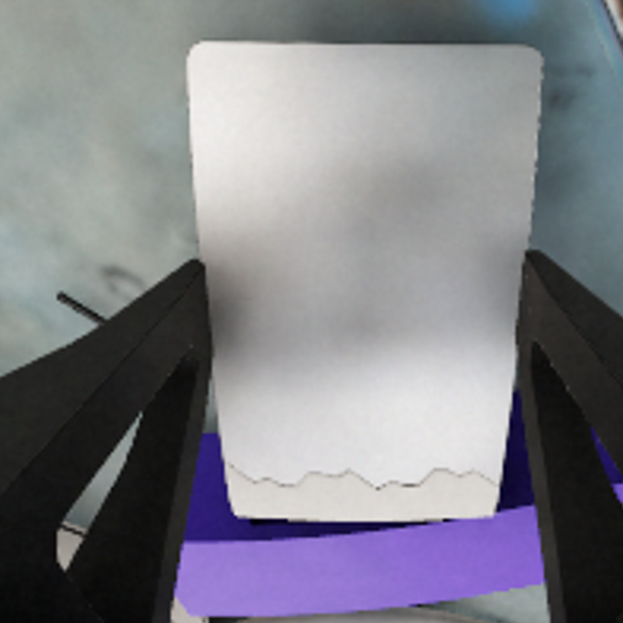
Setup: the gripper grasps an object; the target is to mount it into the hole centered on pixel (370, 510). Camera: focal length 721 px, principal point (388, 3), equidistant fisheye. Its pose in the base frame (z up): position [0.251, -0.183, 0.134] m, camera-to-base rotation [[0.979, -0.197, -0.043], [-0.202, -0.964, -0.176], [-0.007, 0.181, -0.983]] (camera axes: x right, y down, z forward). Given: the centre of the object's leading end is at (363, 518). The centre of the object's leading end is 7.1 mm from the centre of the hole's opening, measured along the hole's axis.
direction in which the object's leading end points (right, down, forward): [-0.02, 0.99, 0.13]
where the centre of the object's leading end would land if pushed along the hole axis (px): (371, 538)
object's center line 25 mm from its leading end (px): (363, 428)
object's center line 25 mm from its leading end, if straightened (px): (331, 433)
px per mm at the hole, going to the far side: 3.4

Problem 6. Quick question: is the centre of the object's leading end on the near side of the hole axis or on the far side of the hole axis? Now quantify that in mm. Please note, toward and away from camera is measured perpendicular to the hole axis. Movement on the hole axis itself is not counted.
7.8 mm to the near side

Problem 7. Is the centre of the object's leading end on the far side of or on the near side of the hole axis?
near side

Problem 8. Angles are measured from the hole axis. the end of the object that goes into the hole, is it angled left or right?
left

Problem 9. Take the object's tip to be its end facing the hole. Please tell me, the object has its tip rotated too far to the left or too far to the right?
Too far to the left.

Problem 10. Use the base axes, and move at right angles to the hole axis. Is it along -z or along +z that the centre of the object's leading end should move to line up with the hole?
-z

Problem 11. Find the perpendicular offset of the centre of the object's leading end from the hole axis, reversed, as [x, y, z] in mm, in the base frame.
[-0.5, 0.0, -8.0]

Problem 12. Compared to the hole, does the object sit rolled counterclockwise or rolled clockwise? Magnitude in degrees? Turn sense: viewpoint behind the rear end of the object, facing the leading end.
1 degree counterclockwise

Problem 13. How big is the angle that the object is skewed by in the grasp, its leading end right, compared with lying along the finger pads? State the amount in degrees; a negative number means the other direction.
0
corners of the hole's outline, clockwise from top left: (250, 514), (496, 484), (498, 496), (248, 526)

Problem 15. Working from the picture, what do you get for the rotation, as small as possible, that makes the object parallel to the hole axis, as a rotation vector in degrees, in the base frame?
[3, 0, 13]
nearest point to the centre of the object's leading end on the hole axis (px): (362, 489)
